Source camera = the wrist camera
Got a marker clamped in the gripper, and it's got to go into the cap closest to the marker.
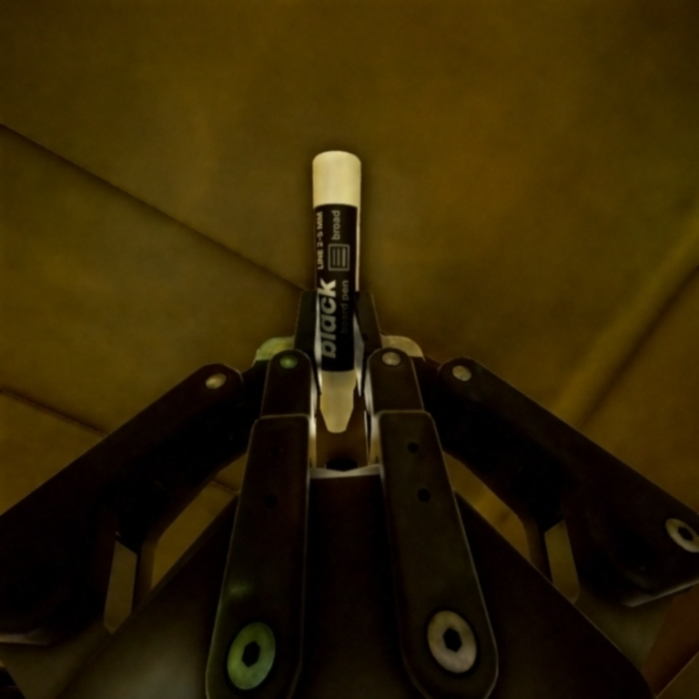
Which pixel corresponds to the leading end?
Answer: (336, 428)
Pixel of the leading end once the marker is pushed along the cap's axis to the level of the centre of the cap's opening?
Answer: (336, 464)
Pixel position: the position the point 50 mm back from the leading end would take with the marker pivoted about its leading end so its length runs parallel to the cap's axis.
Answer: (337, 317)
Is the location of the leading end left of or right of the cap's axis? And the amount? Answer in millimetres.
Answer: left, 2.4 mm
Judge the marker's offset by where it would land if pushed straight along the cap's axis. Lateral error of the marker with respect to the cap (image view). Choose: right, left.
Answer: Left
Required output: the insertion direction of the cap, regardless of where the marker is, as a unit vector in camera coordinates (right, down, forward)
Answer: [-0.01, 0.98, 0.18]
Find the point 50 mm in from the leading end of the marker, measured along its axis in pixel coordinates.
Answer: (336, 317)
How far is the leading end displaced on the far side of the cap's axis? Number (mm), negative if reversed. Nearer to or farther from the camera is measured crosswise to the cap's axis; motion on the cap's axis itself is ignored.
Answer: +1.8
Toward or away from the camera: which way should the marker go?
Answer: Toward the camera
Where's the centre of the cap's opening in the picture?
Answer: (341, 466)
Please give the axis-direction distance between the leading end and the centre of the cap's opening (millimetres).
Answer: 17.4 mm
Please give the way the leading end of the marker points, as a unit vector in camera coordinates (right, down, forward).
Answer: [-0.01, 0.98, 0.18]
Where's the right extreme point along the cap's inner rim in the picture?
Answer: (357, 466)
